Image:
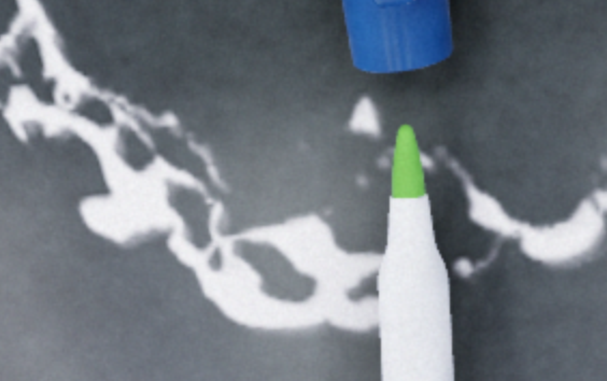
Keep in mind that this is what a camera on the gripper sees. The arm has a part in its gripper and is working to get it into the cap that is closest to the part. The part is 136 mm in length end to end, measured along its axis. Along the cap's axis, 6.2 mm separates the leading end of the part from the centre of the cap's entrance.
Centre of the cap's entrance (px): [403, 56]
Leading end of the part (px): [405, 124]
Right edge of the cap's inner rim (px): [446, 50]
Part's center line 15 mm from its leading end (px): [412, 260]
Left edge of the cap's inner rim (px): [359, 63]
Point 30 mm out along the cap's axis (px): [436, 303]
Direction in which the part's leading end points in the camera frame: [-0.05, -0.92, -0.38]
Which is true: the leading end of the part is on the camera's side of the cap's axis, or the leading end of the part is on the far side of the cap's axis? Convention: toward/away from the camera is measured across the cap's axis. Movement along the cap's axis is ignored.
Camera's side
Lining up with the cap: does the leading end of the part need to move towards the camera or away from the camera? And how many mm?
4 mm away
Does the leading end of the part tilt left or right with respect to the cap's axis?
Right
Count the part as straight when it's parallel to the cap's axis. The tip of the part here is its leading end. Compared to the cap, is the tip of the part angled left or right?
Right.
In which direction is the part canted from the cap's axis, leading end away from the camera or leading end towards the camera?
Away
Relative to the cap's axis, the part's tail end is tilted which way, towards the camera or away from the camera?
Towards
